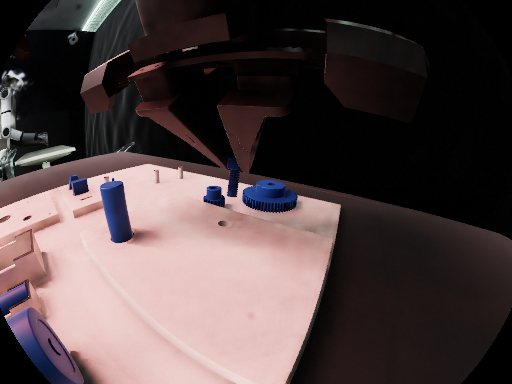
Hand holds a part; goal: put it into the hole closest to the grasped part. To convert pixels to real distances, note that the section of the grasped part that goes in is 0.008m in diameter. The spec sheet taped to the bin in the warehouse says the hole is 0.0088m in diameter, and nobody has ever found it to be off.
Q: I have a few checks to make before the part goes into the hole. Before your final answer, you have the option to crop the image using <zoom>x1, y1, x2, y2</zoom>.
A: <zoom>180, 170, 280, 270</zoom>
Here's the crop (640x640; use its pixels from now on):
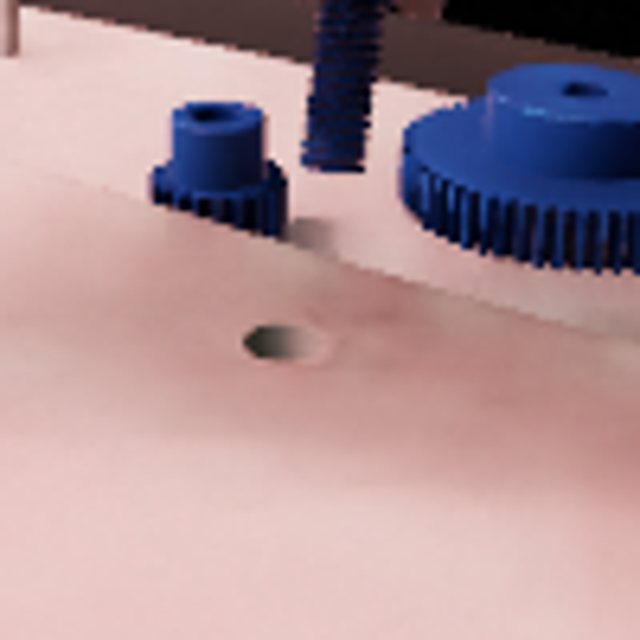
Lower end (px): [331, 168]
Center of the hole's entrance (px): [283, 341]
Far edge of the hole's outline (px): [284, 322]
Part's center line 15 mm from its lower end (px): [348, 39]
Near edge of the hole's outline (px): [282, 361]
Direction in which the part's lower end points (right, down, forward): [-0.14, 0.98, 0.10]
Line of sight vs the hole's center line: 61°
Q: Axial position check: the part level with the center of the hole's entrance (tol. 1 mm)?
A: No
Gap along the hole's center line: 16 mm
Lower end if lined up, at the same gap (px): [284, 205]
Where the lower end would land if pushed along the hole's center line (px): [328, 296]
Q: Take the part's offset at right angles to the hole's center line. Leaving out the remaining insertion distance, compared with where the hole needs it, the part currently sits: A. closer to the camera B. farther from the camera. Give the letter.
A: B
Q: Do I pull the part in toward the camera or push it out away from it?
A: Pull it in toward the camera, 11 mm.
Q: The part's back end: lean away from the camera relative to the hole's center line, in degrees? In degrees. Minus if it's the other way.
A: 12
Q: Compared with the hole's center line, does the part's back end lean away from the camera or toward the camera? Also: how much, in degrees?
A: Away, 12°
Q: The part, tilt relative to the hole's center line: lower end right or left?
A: Left
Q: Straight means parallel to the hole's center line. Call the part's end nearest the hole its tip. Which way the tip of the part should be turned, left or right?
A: It should be turned to the right.
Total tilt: 14°
